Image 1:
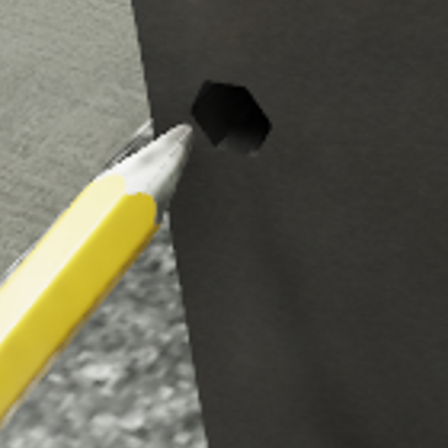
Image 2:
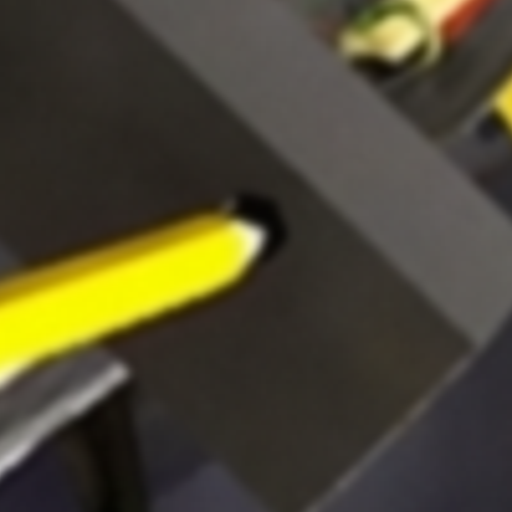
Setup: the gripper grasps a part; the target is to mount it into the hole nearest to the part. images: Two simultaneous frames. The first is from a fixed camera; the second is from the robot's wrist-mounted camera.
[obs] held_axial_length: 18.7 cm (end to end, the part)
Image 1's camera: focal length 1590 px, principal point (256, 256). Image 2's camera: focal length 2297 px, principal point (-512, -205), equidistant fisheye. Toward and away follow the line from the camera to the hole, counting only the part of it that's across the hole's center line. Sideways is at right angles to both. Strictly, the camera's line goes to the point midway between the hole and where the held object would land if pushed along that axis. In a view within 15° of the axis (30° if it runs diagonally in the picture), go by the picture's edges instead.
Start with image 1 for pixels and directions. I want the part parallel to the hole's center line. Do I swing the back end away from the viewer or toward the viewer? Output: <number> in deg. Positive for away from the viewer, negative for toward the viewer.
-10
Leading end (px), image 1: (189, 129)
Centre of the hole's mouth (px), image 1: (230, 118)
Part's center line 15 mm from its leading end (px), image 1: (97, 241)
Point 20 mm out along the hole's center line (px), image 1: (122, 245)
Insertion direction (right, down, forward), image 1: [0.44, -0.59, 0.67]
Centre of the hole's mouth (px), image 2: (253, 227)
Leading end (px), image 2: (257, 234)
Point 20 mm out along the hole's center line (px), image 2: (183, 287)
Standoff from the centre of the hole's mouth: 4.2 mm
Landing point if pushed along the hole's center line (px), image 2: (271, 222)
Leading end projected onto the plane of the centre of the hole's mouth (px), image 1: (210, 105)
